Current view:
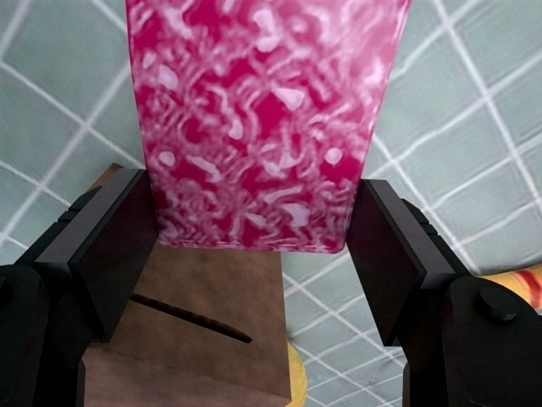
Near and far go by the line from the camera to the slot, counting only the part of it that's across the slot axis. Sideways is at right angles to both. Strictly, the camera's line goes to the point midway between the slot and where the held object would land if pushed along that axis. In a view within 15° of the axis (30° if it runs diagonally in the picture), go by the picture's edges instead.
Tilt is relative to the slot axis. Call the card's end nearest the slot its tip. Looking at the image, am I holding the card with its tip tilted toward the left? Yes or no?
No

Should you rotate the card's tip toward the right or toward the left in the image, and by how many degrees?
Toward the left, 26°

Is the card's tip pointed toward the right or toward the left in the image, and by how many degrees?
Toward the right, 26°

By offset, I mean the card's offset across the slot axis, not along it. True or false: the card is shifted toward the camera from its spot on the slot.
False

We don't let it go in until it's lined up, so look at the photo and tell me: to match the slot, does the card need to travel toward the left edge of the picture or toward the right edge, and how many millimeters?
Toward the left edge, 6.4 mm

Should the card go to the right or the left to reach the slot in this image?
The left
